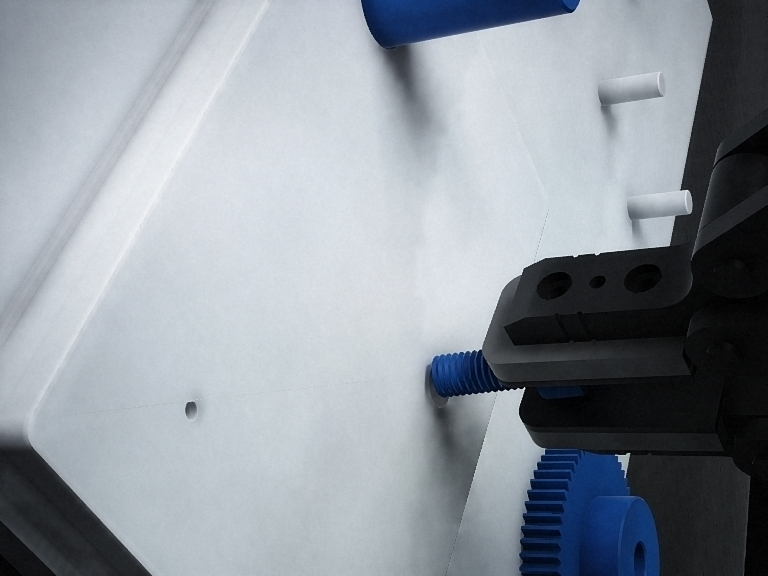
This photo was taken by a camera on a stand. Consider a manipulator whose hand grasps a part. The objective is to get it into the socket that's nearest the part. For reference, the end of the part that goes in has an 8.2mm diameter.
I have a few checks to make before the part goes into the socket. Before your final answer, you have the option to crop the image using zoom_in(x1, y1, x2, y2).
zoom_in(390, 320, 510, 440)
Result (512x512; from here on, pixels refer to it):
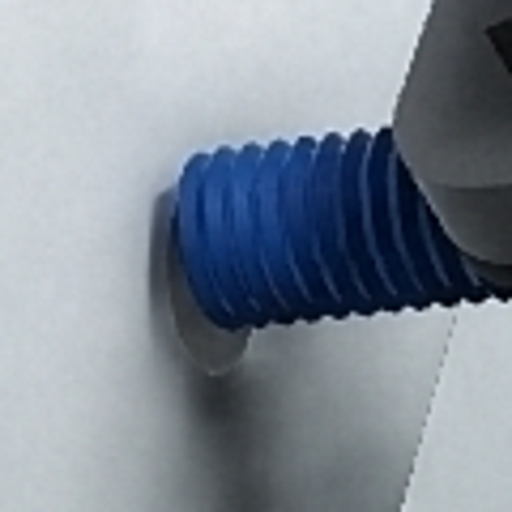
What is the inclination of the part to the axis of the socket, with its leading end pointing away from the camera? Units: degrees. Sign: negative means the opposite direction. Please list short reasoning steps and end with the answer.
Leading end at (212, 240)
10 mm back along its center line: (422, 215)
If it were straight, that would be at (418, 230)
The difference has a component of 6.1 px away from the camera
At about 9.28 px/mm, that's 6.1 / 9.28 = 0.7 mm
Its rear end leans asin(0.7 / 10) = 4° that way, so its leading end points toward the camera
So: -4
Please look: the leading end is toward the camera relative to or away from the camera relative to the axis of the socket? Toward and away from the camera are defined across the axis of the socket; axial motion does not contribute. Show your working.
Leading end at (212, 240), socket at (215, 272)
Gap along the axis ≈ 1.7 mm
Pushed straight in, it lands at (179, 242)
Its miss has a component of 34.7 px toward the camera
Scale that way ≈ 9.83 px/mm
Offset = 34.7 / 9.83 = 3.5 mm
So: toward
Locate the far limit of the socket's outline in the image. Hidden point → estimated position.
(259, 270)
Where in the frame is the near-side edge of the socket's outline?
(171, 274)
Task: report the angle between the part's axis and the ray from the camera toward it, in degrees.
68°
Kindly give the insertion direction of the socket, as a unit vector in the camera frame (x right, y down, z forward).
[-0.88, 0.08, 0.47]
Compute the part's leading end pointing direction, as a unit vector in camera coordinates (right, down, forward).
[-0.90, 0.14, 0.41]
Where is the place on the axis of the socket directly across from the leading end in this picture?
(249, 270)
